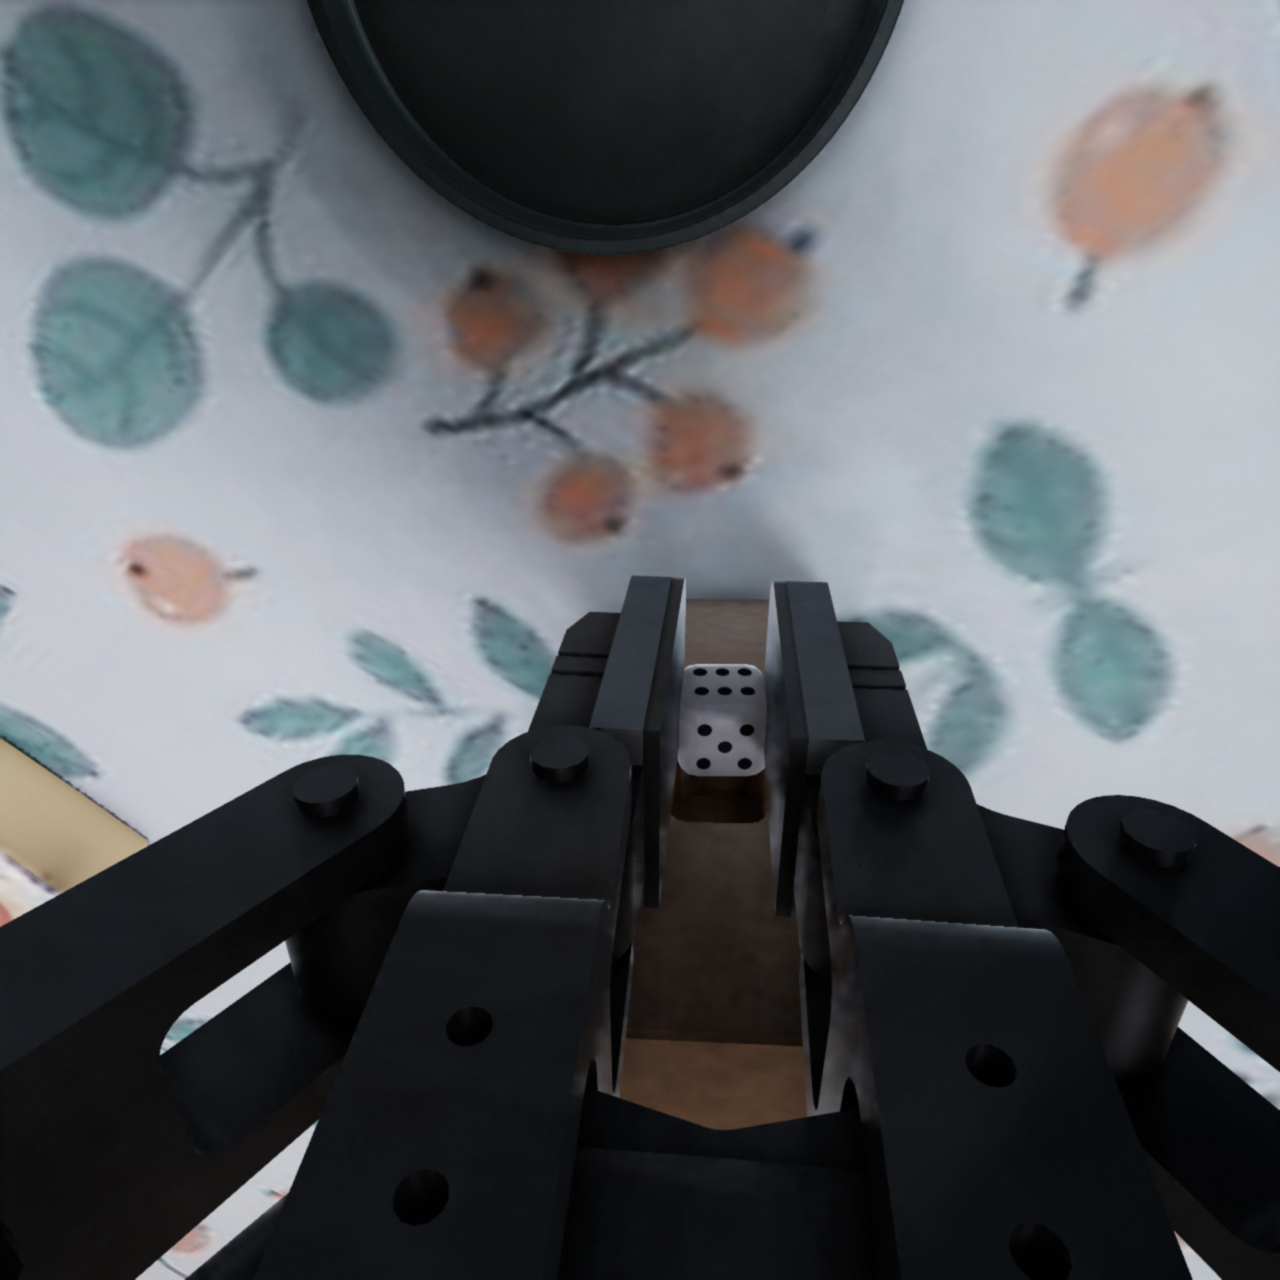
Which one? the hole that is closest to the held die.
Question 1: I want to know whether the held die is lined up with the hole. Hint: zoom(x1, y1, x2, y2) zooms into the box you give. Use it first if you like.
zoom(560, 640, 850, 930)
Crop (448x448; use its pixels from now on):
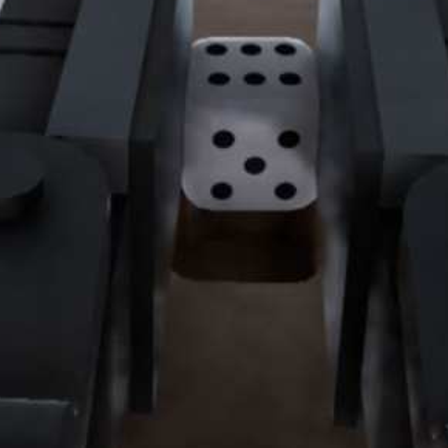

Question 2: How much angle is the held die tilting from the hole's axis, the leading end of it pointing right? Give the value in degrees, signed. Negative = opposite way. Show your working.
Leading end at x=247, y=179
10 mm back along its center line: x=251, y=85
If it were straight, that would be at x=249, y=85
The difference has a component of 2.5 px right
At about 11.79 px/mm, that's 2.5 / 11.79 = 0.2 mm
Its rear end leans asin(0.2 / 10) = 1° that way, so its leading end points left
Final answer: -1

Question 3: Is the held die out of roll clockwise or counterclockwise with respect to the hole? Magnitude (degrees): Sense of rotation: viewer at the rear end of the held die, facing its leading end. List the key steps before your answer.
Across its leading end, its midline runs from x=182, y=179 to x=312, y=179
Matched to the hole, that would run from x=182, y=176 to x=312, y=181
So it's rolled about 4° counterclockwise
Final answer: 4 degrees counterclockwise

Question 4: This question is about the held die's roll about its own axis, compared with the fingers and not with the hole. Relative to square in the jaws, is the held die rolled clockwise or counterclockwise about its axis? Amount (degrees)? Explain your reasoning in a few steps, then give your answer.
Across its leading end, its midline runs from x=182, y=179 to x=312, y=179
Square in the fingers, that would run from x=182, y=175 to x=312, y=182
So it's rolled about 5° counterclockwise
Final answer: 5 degrees counterclockwise

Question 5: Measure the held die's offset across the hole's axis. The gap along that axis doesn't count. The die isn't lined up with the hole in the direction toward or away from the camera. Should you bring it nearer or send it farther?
Farther

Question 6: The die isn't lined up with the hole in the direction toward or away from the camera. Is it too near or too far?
Too near

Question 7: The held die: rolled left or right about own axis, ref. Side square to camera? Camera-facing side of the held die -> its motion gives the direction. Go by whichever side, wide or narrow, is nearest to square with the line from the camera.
right

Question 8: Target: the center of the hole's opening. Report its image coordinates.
x=243, y=231

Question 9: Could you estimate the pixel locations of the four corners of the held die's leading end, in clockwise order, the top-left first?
x=181, y=140, x=305, y=140, x=319, y=221, x=184, y=221

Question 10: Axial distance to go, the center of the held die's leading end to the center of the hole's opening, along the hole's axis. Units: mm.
10.0 mm

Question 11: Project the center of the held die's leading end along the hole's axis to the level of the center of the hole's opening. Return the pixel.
x=245, y=265
